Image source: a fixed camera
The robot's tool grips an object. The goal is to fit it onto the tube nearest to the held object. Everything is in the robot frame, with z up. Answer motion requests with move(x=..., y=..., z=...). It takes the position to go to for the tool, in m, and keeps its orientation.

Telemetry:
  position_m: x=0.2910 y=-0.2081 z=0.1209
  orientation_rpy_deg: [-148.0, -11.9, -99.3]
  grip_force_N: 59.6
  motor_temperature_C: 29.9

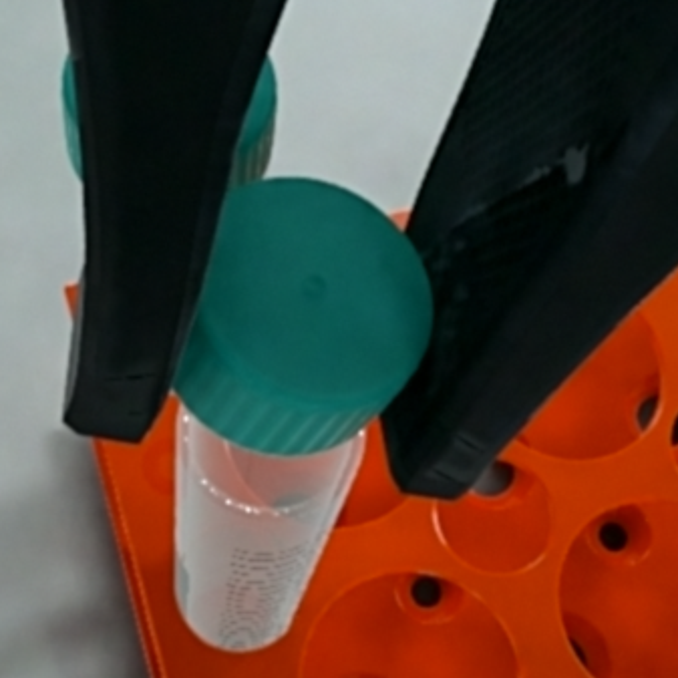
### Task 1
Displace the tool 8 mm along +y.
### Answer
move(x=0.2910, y=-0.2001, z=0.1209)
